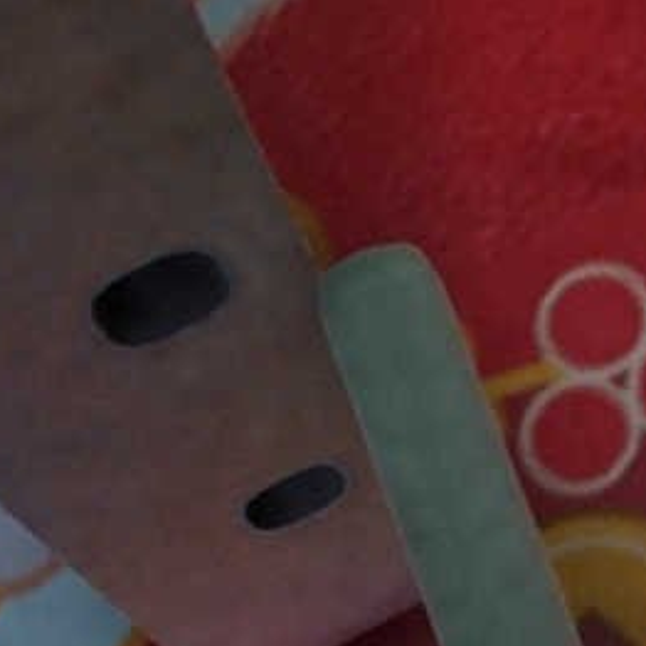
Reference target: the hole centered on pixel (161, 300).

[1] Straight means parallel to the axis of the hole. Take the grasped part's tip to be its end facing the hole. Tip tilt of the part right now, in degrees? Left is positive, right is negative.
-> -7.0°
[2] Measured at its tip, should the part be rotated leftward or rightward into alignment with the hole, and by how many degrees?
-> Leftward, 7.0°
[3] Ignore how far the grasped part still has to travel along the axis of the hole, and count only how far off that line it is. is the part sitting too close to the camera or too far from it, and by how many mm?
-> too close to the camera, 1 mm
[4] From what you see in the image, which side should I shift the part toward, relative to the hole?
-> The left
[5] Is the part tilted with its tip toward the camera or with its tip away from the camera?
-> It's tilted 2.4° with its tip toward the camera.
